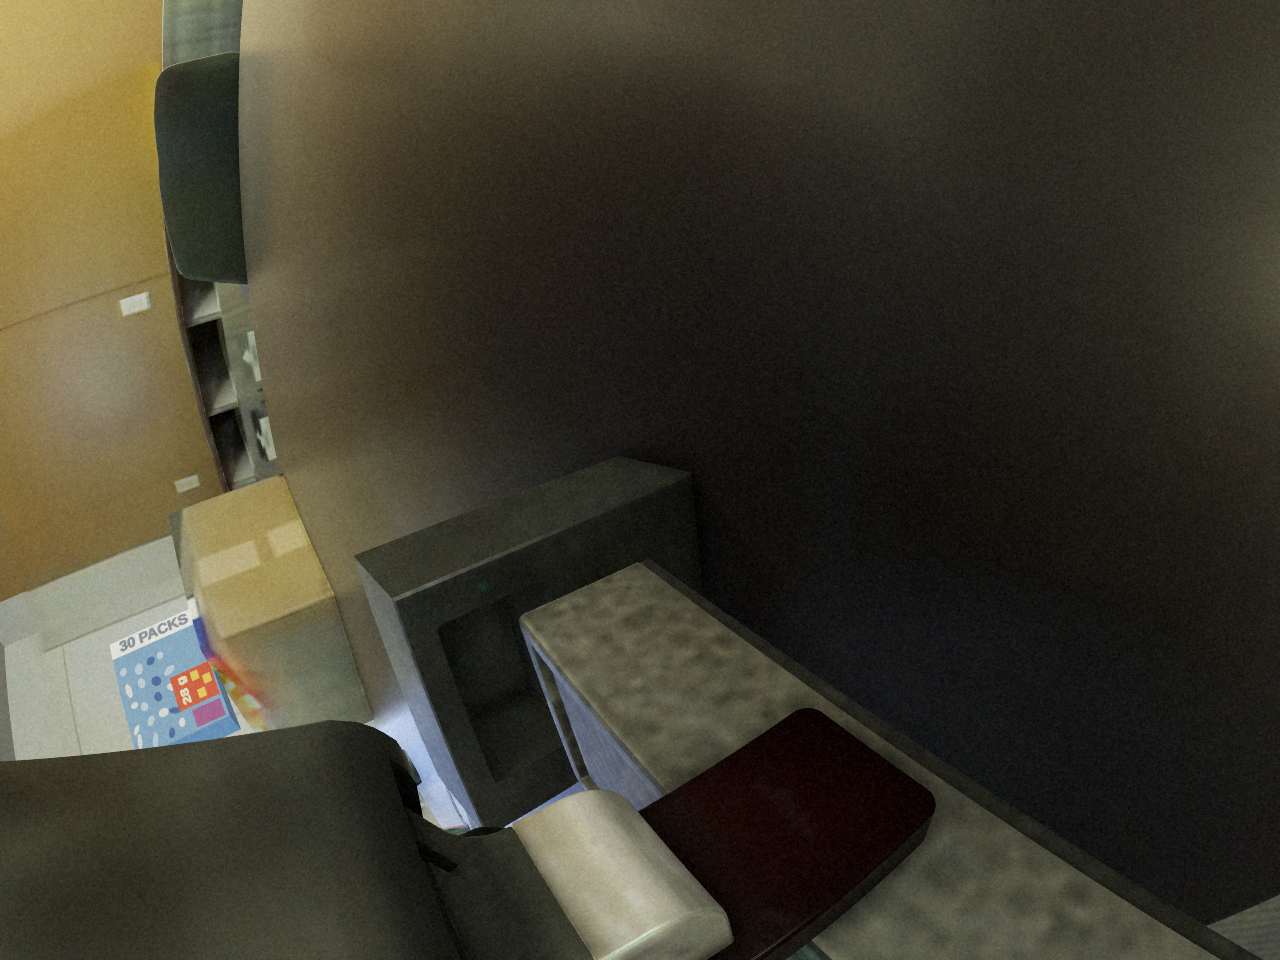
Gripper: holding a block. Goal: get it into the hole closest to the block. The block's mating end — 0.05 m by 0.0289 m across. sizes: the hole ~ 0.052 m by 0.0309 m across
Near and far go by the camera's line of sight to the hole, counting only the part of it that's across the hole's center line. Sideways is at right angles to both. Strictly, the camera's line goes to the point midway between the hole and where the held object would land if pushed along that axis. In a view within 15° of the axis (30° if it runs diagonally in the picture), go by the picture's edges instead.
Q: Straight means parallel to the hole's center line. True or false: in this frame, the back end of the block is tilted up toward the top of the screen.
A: False

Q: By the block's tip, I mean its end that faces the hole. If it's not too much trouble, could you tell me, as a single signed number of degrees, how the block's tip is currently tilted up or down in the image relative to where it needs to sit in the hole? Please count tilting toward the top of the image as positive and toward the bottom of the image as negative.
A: +10°

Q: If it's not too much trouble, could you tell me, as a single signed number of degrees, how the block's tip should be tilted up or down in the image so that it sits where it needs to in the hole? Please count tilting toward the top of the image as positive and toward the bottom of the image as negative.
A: -10°

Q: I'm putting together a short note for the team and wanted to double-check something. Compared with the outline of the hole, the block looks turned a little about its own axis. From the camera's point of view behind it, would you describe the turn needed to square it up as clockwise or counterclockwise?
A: Clockwise

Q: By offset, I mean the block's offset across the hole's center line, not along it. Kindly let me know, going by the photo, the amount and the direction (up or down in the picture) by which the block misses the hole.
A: Up, 14.5 mm
